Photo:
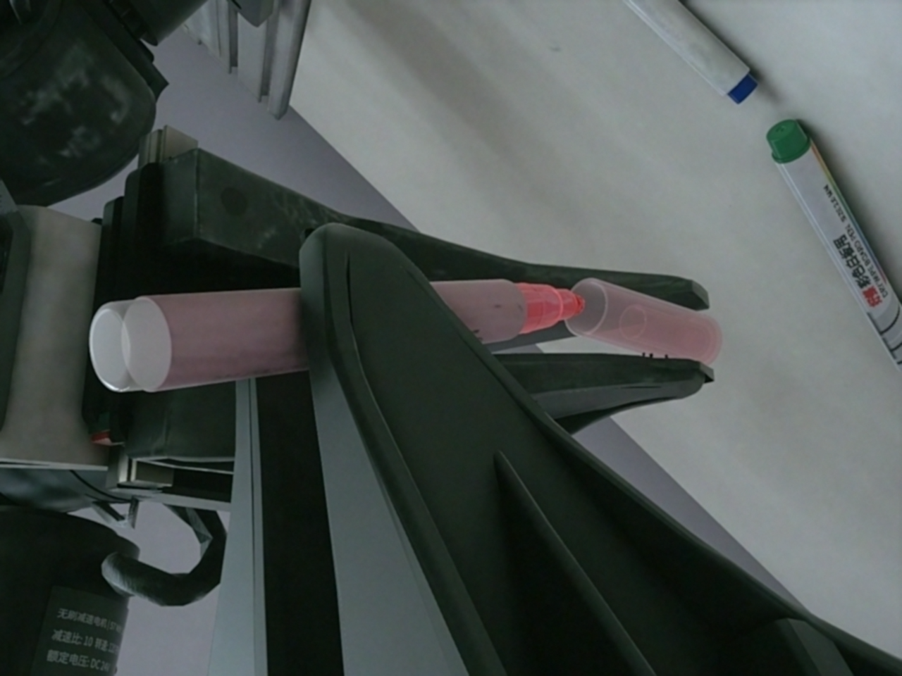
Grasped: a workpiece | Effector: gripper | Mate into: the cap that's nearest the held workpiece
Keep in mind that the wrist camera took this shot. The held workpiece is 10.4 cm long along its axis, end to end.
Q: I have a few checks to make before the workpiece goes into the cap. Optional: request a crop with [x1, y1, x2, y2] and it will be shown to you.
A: [460, 190, 650, 380]
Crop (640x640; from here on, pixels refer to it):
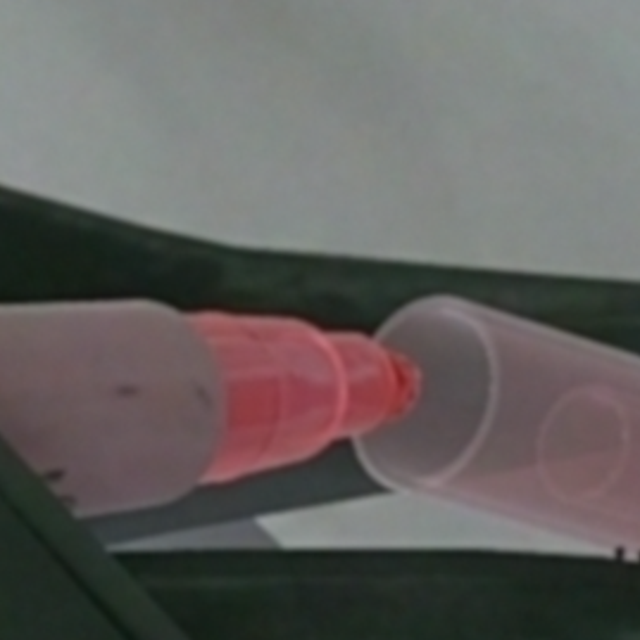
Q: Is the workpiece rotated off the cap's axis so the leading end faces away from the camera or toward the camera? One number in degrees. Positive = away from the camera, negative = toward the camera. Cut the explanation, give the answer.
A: 13
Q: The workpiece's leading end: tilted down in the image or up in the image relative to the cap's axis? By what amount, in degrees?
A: 12 deg up
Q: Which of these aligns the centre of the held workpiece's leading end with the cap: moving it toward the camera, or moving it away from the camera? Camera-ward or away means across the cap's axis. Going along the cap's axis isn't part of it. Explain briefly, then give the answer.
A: Leading end at (409, 383), cap at (423, 393)
Gap along the axis ≈ 3.8 mm
Pushed straight in, it lands at (450, 395)
Its miss has a component of 25.7 px toward the camera
Scale that way ≈ 11.77 px/mm
Offset = 25.7 / 11.77 = 2.2 mm
Answer: away
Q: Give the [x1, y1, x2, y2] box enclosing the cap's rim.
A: [359, 310, 490, 478]
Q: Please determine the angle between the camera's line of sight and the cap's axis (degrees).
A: 44
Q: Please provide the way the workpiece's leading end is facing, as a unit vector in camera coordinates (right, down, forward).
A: [0.65, -0.08, 0.75]
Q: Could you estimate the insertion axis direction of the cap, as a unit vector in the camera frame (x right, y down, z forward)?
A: [0.76, 0.19, 0.63]
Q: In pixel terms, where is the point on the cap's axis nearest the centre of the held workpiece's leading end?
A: (383, 381)
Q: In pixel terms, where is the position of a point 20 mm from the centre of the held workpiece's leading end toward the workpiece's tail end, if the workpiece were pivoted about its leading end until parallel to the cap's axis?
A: (176, 310)
